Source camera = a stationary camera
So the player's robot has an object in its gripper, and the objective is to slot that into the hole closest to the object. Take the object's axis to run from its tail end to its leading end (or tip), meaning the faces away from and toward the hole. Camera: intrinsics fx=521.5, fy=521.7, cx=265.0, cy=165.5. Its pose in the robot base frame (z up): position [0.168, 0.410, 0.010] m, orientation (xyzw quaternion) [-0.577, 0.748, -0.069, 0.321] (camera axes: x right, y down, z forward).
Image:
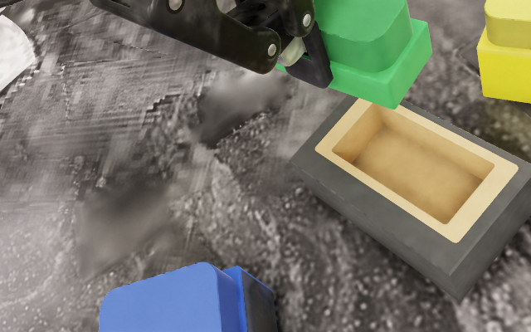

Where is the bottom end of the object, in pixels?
(349, 60)
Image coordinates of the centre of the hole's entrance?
(406, 157)
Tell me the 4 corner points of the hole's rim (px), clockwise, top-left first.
(374, 100), (496, 165), (445, 225), (330, 150)
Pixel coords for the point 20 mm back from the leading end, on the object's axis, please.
(338, 29)
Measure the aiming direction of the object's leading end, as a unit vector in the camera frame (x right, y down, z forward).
[0.37, 0.47, 0.80]
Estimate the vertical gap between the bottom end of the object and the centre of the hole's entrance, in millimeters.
27
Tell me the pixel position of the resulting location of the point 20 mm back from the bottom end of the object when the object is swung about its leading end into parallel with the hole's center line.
(336, 29)
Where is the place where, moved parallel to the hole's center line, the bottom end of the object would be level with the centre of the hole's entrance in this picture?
(365, 97)
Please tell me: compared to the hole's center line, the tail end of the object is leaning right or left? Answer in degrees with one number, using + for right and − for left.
2
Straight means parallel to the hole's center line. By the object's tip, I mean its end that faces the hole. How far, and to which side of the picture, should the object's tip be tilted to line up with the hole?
2° to the right
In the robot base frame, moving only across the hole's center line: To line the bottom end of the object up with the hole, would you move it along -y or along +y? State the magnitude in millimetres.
9 mm -y
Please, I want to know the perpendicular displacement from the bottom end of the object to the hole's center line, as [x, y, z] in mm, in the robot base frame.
[-39.3, -9.0, 0.0]
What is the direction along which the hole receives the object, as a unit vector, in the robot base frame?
[0.00, 0.00, -1.00]
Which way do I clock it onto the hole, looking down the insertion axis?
Clockwise
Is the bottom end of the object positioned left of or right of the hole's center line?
left
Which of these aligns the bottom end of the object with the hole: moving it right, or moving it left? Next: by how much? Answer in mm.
7 mm right
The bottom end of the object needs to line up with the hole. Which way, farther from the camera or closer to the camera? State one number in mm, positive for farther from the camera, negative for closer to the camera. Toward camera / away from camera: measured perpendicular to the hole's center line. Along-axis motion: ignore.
-40
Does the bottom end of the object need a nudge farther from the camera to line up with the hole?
no
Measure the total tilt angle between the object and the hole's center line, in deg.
2
